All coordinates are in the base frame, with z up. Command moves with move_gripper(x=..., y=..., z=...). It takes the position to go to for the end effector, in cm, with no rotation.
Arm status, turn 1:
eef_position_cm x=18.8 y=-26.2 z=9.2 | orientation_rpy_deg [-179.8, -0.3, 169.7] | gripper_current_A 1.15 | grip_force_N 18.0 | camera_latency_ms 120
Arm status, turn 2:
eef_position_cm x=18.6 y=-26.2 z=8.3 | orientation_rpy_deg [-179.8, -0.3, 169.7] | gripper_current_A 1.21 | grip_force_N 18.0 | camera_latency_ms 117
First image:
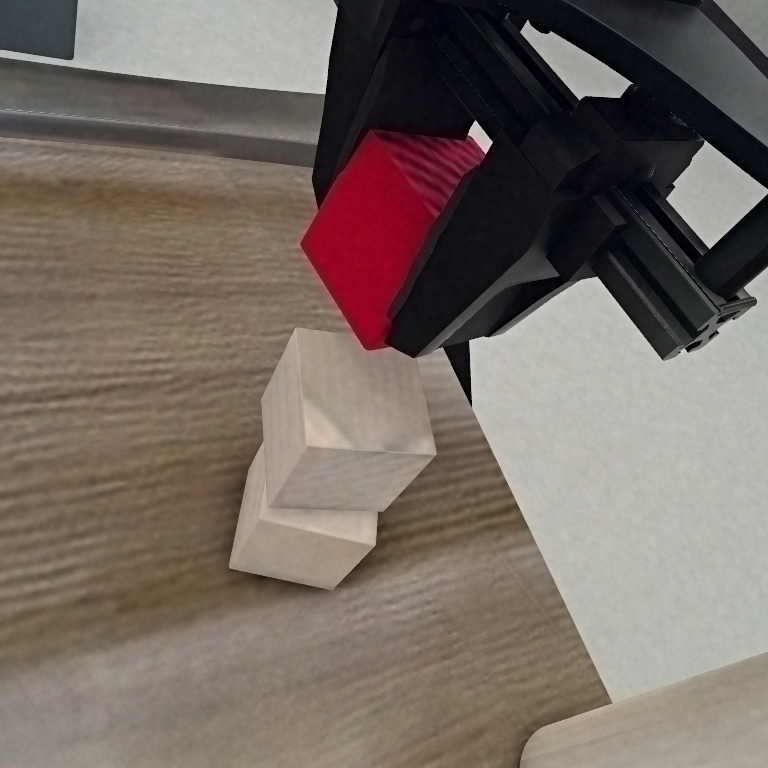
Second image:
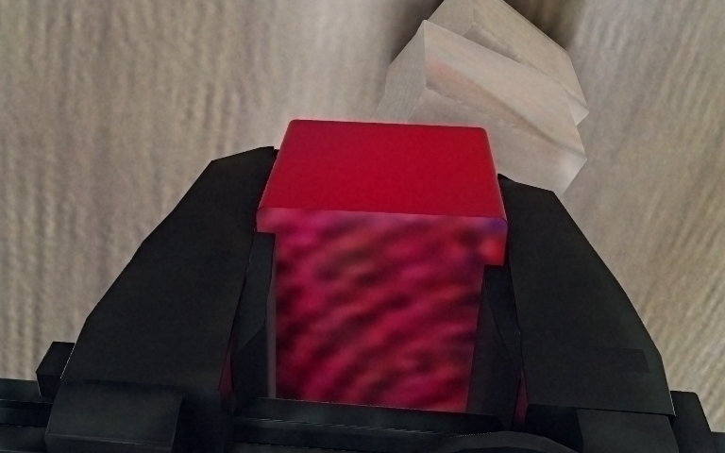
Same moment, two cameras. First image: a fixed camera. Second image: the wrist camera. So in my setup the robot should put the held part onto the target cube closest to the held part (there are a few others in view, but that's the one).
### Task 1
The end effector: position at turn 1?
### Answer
x=18.8 y=-26.2 z=9.2
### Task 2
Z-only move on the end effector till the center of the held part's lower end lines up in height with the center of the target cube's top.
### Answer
move_gripper(x=18.6, y=-26.2, z=6.7)
